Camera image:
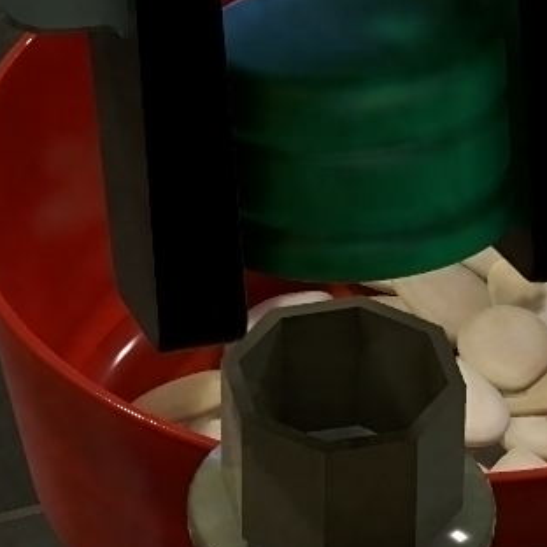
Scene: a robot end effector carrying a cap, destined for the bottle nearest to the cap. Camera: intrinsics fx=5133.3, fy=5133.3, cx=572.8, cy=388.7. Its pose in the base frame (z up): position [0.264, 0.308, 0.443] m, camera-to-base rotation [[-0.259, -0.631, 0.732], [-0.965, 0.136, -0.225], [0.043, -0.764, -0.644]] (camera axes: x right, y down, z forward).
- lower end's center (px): [357, 222]
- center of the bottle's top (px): [343, 371]
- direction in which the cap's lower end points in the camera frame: [0.05, 0.90, 0.43]
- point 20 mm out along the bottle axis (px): [346, 183]

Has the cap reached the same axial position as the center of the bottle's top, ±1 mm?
no
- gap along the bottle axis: 19.0 mm
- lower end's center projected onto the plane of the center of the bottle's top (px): [354, 400]
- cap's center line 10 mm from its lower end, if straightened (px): [359, 124]

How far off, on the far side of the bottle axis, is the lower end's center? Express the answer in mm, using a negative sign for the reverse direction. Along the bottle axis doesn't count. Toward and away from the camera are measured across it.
-3.7

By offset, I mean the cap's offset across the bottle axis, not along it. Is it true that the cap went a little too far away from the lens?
No

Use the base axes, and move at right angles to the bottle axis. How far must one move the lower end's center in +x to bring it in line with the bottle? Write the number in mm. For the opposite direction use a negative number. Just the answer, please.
3.8

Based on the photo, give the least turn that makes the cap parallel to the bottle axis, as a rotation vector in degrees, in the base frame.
[1, -15, 0]

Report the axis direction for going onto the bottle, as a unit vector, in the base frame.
[0.00, 0.00, -1.00]

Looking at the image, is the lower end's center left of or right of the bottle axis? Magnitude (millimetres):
1.0 mm right

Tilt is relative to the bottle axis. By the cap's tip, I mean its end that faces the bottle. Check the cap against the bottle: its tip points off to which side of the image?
Right

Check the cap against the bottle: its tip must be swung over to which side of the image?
Left

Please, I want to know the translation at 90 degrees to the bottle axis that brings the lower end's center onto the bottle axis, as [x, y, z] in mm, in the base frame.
[3.8, 0.1, 0.0]

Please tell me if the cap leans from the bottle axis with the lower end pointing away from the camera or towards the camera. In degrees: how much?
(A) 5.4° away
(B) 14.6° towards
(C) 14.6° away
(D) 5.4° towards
B

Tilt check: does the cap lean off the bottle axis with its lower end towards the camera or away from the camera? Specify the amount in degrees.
14.6° towards
